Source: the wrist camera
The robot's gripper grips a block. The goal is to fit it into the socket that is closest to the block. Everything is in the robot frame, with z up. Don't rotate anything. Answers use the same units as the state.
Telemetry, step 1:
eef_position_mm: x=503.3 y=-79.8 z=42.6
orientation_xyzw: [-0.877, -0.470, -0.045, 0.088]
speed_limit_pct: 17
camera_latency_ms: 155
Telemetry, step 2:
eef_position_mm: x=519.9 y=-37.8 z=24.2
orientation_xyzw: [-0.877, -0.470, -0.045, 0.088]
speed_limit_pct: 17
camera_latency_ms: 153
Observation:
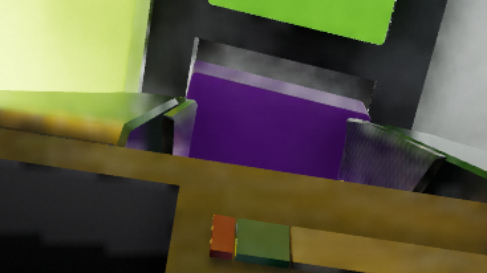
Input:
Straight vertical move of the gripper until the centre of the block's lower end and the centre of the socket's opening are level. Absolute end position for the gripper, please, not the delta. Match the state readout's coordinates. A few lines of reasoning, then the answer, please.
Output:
Now at x=519.9 y=-37.8 z=24.2
Move by x=0.0 y=0.0 z=-8.8
x: 519.9 + 0.0 = 519.9
y: -37.8 + 0.0 = -37.8
z: 24.2 - 8.8 = 15.4
Final answer: x=519.9 y=-37.8 z=15.4

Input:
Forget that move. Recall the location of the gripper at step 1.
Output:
x=503.3 y=-79.8 z=42.6

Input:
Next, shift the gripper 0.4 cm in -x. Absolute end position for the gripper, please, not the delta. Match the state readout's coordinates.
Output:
x=515.9 y=-37.8 z=24.2
